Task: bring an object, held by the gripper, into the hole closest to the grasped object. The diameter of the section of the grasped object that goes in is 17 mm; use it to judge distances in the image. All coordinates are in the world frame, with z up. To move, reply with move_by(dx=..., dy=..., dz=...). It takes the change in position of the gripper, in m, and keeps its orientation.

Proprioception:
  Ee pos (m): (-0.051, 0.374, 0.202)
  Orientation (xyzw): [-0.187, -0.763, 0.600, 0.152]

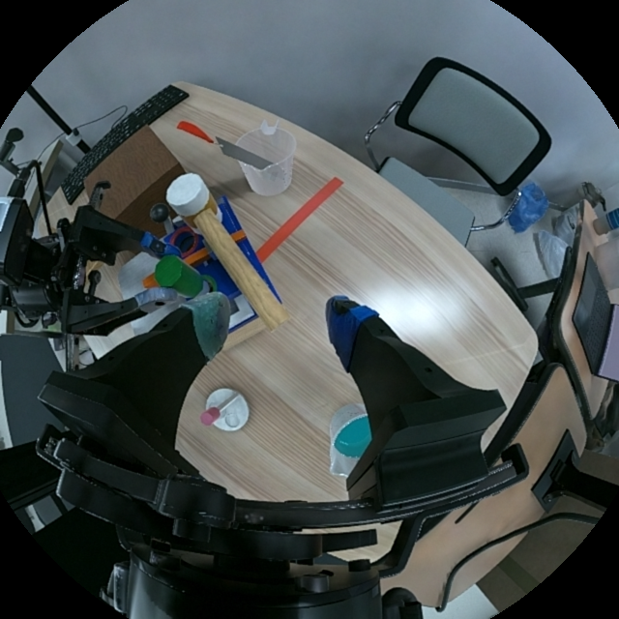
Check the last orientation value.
[-0.187, -0.763, 0.600, 0.152]

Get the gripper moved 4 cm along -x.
move_by(dx=-0.040, dy=0.000, dz=0.000)

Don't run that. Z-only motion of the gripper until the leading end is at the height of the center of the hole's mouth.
move_by(dx=0.000, dy=0.000, dz=-0.003)
